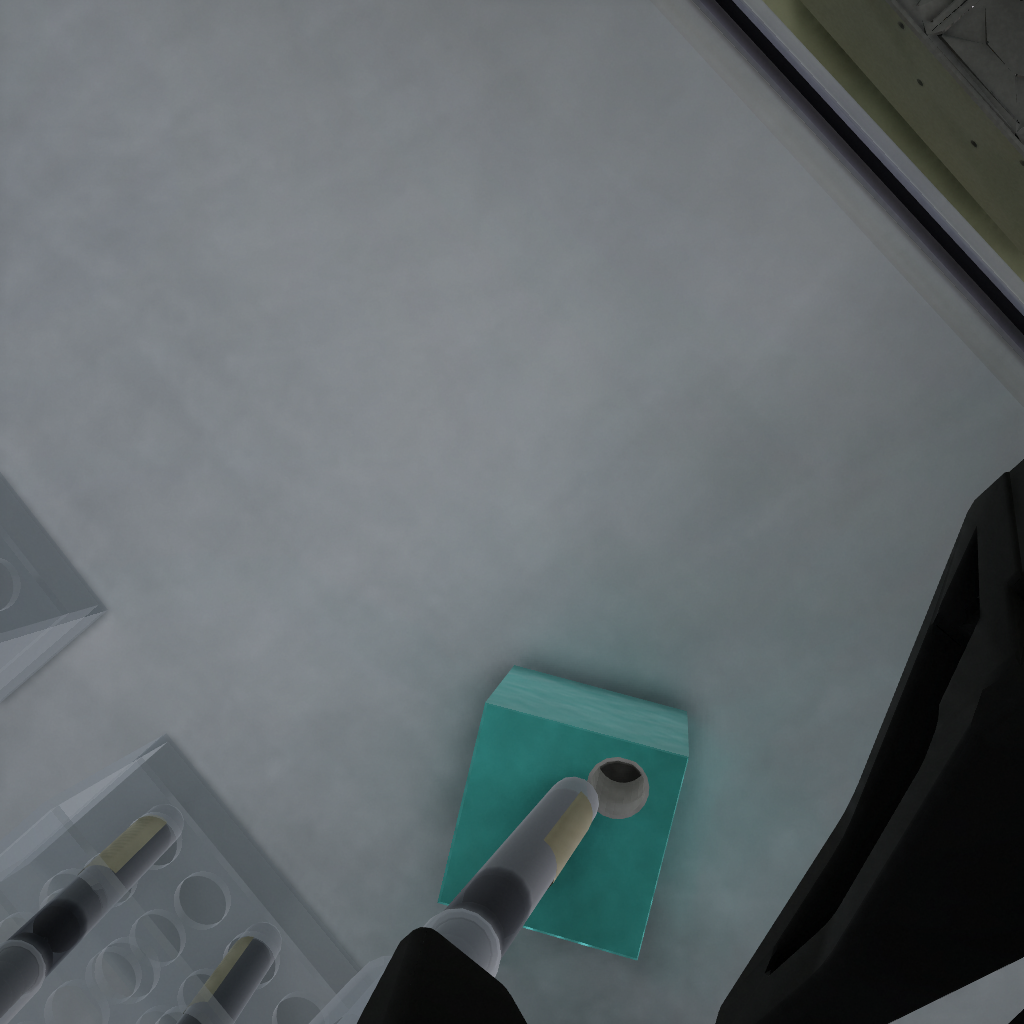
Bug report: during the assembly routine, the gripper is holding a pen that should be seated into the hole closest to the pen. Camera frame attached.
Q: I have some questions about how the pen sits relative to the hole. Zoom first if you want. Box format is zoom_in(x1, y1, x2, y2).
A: zoom_in(450, 710, 710, 970)
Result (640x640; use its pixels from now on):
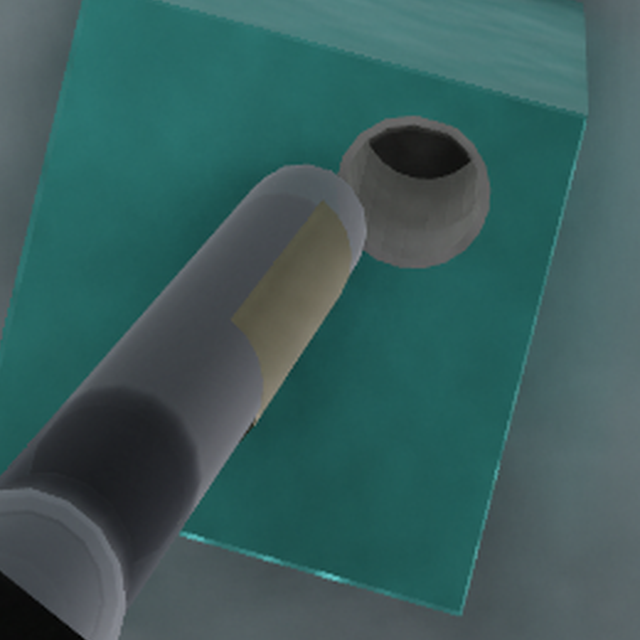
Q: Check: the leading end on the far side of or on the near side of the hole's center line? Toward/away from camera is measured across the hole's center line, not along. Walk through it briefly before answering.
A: Leading end at [311, 218], hole at [411, 190]
Gap along the axis ≈ 2.6 mm
Pushed straight in, it lands at [313, 209]
Its miss has a component of 42.6 px to the far side
Scale that way ≈ 12.49 px/mm
Offset = 42.6 / 12.49 = 3.4 mm
Answer: Far side
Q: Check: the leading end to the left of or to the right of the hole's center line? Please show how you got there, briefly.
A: Leading end at [311, 218], hole at [411, 190]
Gap along the axis ≈ 2.6 mm
Pushed straight in, it lands at [313, 209]
Its miss has a component of 90.6 px left
Scale that way ≈ 12.82 px/mm
Offset = 90.6 / 12.82 = 7.1 mm
Answer: Left
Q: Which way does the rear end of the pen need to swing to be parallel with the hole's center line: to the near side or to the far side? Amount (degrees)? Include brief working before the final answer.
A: Leading end at [311, 218]
50 mm back along its center line: [163, 410]
If it were straight, that would be at [244, 443]
The difference has a component of 9.2 px to the near side
At about 15.83 px/mm, that's 9.2 / 15.83 = 0.6 mm
Its rear end leans asin(0.6 / 50) = 1° that way, so its leading end points to the far side
Answer: Far side, 1°
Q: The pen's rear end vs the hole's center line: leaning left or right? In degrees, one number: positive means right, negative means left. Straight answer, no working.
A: -6
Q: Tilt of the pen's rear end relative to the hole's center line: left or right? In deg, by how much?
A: Left, 6°
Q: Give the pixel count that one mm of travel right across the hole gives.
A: 12.9
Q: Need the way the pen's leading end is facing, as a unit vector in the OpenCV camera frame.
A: [0.23, -0.01, 0.97]
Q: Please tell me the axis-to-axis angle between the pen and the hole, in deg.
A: 6°
